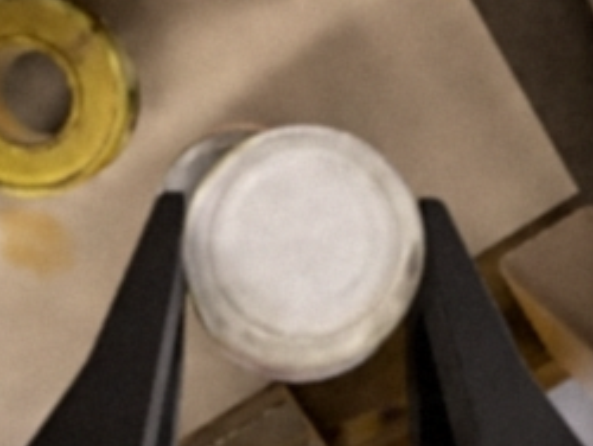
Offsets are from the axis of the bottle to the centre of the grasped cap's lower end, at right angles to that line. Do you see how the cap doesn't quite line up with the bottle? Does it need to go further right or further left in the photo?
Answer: It needs to go further left.
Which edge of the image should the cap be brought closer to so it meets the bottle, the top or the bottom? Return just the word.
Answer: top
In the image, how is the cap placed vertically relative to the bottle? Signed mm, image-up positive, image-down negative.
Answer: -3.7 mm
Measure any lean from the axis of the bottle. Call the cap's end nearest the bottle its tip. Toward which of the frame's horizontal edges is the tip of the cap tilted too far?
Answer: Toward the bottom edge
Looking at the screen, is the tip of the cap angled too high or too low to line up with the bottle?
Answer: Too low
